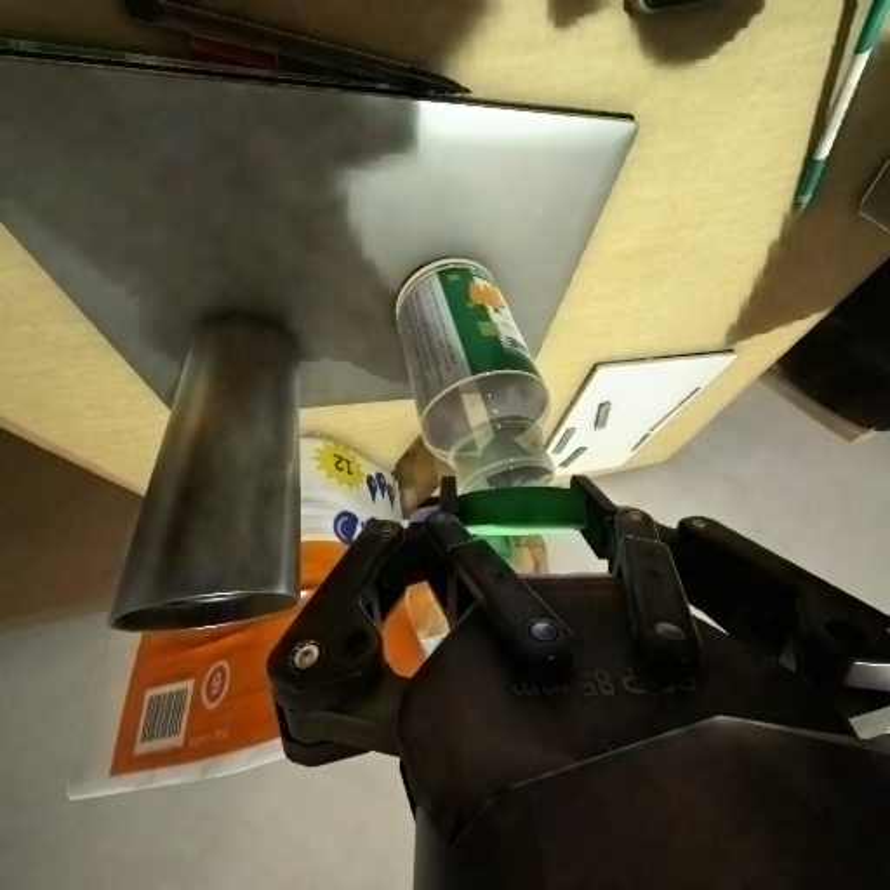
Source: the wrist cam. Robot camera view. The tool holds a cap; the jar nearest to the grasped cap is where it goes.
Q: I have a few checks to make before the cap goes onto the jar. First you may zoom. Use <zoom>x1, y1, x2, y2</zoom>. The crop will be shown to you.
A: <zoom>380, 340, 620, 580</zoom>
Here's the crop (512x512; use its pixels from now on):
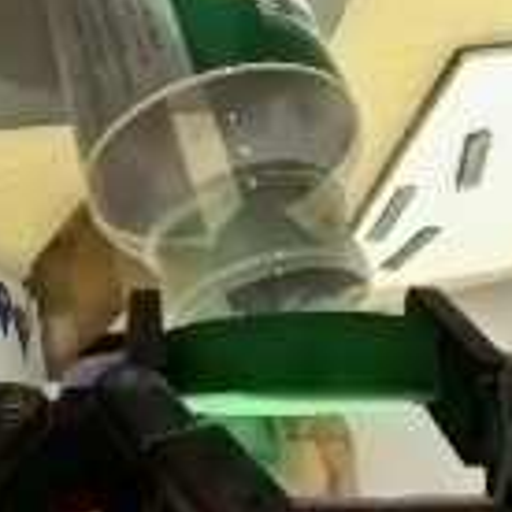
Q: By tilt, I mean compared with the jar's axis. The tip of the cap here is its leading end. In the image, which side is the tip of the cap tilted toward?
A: Right
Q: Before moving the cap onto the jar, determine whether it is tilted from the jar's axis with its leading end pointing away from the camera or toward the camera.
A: Toward
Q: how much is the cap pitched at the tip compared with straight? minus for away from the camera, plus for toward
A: +9°
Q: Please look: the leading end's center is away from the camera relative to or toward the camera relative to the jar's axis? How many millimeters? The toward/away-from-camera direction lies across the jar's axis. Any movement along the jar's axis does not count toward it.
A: Hard to tell from this view: probably between 30.0 mm toward and 19.0 mm toward. A closer look or another angle would help.
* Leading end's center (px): x=289, y=339
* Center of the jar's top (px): x=273, y=316
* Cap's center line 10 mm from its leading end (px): x=293, y=386
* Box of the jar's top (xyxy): [174, 265, 372, 358]
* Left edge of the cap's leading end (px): x=156, y=345
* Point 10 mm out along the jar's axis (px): x=285, y=353
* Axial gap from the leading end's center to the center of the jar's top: 14.7 mm
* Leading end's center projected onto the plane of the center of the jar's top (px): x=269, y=280
